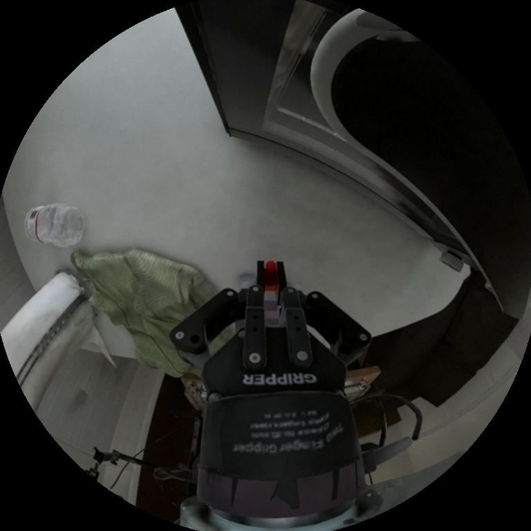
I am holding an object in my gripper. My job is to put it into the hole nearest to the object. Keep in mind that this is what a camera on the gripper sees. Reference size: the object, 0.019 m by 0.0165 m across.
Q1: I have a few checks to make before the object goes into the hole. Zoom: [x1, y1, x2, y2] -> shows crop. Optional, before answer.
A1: [230, 220, 330, 320]
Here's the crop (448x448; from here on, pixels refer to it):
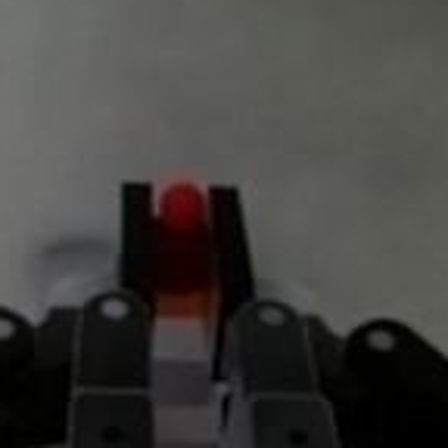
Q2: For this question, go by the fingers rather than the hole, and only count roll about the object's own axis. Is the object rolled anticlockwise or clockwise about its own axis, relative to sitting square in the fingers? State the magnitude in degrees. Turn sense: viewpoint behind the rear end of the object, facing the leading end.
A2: 2 degrees anticlockwise
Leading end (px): [172, 300]
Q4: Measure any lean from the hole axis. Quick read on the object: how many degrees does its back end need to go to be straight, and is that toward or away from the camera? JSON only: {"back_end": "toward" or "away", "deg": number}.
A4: {"back_end": "away", "deg": 7}
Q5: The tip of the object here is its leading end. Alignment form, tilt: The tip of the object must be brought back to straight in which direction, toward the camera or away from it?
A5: The tip must be brought back 7° toward the camera.
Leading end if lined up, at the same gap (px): [185, 301]
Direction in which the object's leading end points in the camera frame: [-0.07, 0.82, 0.57]
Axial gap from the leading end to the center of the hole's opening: 23.7 mm
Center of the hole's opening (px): [176, 382]
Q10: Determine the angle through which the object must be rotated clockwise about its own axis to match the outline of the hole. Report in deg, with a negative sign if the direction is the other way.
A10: 0
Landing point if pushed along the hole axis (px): [164, 380]
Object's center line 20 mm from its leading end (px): [179, 228]
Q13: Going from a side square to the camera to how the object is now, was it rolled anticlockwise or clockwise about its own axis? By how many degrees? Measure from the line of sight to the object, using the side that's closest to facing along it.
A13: 7 degrees anticlockwise
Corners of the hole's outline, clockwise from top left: [133, 358], [213, 360], [221, 407], [135, 405]
